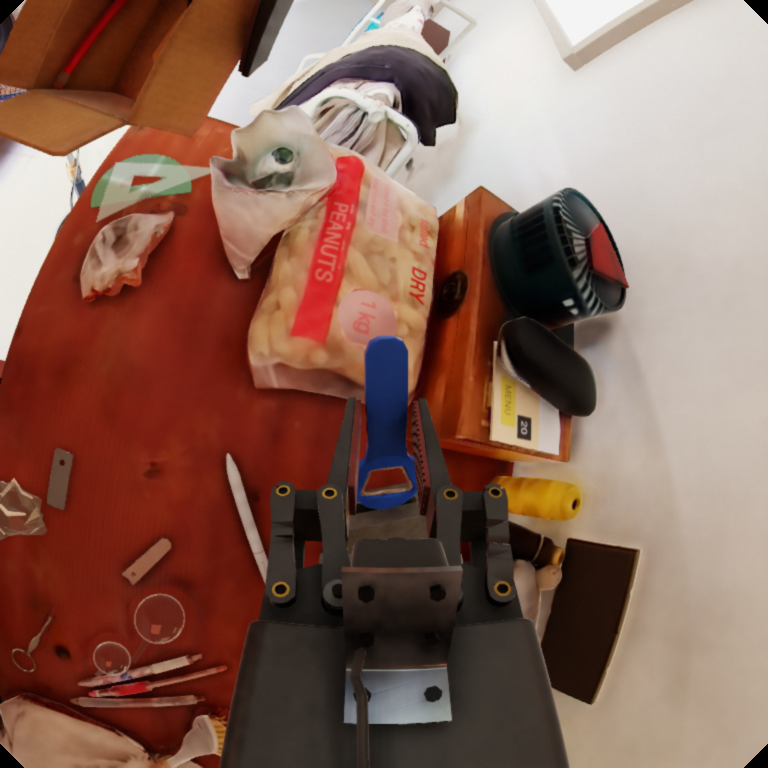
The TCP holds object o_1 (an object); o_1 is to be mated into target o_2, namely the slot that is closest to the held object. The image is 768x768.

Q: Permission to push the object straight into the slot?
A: Not yet. Turn the object 6° counterclockwise, as seen from its rear end. Move the object 2.8 mm left and 10.0 mm to the far side. Then slide it straight in.
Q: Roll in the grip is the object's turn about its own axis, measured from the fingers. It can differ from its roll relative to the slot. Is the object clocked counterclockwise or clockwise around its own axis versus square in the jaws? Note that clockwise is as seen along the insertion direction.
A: counterclockwise
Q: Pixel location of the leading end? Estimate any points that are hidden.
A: (386, 506)
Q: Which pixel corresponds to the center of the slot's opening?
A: (382, 504)
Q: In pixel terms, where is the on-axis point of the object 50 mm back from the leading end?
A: (386, 450)
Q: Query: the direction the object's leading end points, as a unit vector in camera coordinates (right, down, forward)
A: [0.00, 0.91, 0.42]
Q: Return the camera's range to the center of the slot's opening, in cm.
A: 27.5 cm
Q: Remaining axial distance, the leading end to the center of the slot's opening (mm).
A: 6.8 mm
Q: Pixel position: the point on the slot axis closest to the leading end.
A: (382, 497)
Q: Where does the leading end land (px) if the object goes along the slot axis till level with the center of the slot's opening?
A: (386, 513)
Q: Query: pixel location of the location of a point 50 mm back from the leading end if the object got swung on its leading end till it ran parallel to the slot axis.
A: (387, 449)
